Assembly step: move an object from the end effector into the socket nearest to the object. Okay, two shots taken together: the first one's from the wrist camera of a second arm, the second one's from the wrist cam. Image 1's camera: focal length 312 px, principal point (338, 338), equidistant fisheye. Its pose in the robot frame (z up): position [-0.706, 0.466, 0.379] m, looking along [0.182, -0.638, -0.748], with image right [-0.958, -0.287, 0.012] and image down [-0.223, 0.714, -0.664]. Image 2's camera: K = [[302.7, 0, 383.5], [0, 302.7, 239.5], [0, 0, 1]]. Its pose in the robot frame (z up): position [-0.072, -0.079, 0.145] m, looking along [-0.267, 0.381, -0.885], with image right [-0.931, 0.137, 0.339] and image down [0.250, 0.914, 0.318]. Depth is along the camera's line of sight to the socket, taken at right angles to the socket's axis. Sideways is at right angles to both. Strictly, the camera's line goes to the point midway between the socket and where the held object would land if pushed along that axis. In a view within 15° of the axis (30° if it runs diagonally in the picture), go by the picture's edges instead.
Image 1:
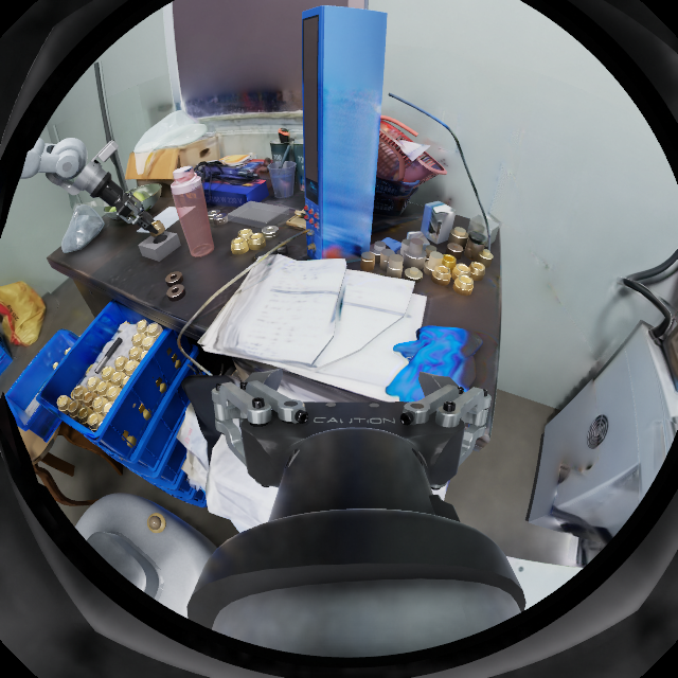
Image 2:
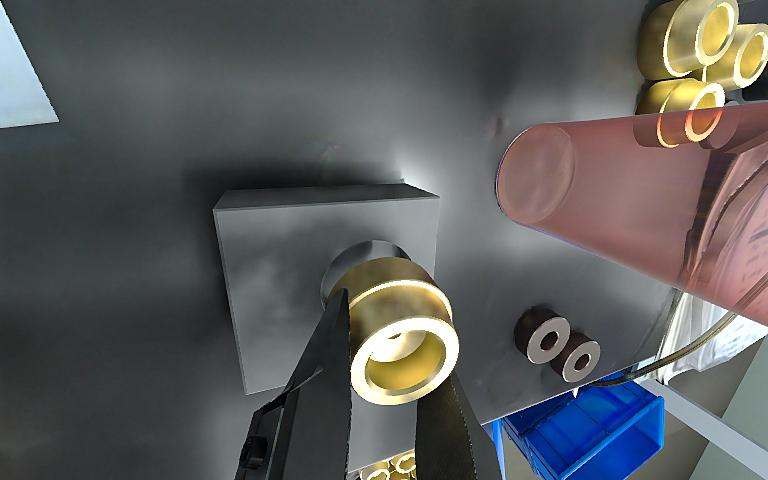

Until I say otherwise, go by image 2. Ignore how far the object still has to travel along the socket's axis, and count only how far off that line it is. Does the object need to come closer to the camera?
No.
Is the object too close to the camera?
Yes.
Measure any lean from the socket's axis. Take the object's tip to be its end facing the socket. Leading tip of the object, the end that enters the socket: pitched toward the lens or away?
Toward the lens
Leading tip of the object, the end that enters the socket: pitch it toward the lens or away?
Away
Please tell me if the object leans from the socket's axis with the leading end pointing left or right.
Right
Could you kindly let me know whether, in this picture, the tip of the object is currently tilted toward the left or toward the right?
The tip is tilted toward the right.
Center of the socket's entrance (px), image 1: (160, 239)
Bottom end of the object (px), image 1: (158, 232)
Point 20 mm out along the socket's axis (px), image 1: (157, 232)
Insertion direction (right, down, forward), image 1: [-0.01, 0.66, 0.75]
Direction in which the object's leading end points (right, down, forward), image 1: [0.10, 0.63, 0.77]
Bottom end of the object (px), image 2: (382, 306)
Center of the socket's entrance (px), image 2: (370, 287)
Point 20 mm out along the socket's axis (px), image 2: (387, 312)
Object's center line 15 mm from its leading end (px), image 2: (394, 335)
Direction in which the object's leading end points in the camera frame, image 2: [-0.26, -0.41, 0.88]
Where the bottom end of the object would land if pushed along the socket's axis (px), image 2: (366, 282)
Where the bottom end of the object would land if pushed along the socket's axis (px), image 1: (160, 238)
